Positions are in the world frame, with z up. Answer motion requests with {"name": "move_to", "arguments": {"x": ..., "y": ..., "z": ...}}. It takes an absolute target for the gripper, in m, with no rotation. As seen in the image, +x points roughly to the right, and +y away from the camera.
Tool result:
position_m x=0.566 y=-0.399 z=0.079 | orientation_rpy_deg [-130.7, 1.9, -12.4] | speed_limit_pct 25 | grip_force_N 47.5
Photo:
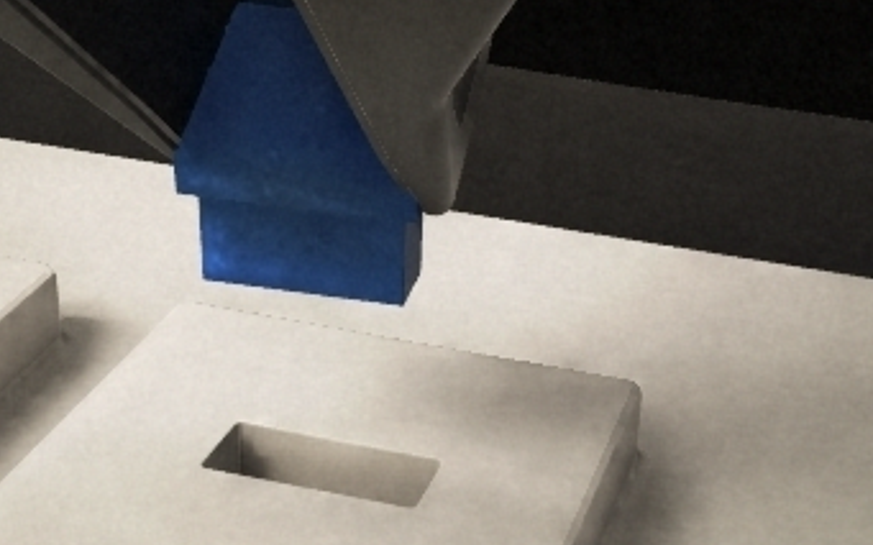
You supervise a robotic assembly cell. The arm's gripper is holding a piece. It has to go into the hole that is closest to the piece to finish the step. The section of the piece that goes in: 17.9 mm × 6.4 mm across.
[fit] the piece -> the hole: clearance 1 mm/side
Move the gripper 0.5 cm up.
{"name": "move_to", "arguments": {"x": 0.566, "y": -0.399, "z": 0.084}}
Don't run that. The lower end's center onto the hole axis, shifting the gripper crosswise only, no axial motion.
{"name": "move_to", "arguments": {"x": 0.567, "y": -0.400, "z": 0.079}}
